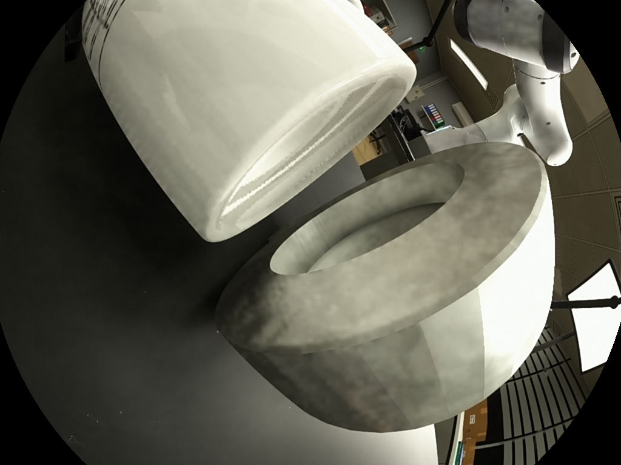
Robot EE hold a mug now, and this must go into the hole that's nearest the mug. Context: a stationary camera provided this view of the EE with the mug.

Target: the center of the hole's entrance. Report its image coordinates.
[361, 207]
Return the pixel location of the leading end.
[316, 161]
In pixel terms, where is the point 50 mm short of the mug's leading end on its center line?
[219, 58]
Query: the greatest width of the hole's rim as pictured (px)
216 px
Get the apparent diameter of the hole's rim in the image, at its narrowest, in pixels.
59 px
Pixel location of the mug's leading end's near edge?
[276, 130]
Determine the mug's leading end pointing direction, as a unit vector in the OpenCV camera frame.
[0.63, 0.77, 0.06]
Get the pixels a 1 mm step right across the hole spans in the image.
2.7
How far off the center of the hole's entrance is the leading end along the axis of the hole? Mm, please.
21.1 mm
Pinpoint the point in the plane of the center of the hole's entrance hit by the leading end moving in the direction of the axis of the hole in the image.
[354, 228]
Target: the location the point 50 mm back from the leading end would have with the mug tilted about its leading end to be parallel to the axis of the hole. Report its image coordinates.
[233, 34]
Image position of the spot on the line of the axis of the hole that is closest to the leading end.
[332, 155]
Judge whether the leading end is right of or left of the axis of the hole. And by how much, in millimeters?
left, 4.9 mm
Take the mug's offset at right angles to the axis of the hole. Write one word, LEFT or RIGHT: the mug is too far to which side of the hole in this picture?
LEFT
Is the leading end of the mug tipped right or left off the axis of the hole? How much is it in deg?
right, 10°
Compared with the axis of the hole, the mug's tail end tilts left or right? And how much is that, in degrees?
left, 10°
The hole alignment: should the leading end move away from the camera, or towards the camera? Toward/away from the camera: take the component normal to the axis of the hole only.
away
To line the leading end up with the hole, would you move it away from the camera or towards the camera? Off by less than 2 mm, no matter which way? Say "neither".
away
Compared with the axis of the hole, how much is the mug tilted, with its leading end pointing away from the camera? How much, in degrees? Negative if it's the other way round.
-6
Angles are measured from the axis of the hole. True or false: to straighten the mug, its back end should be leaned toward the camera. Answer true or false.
true
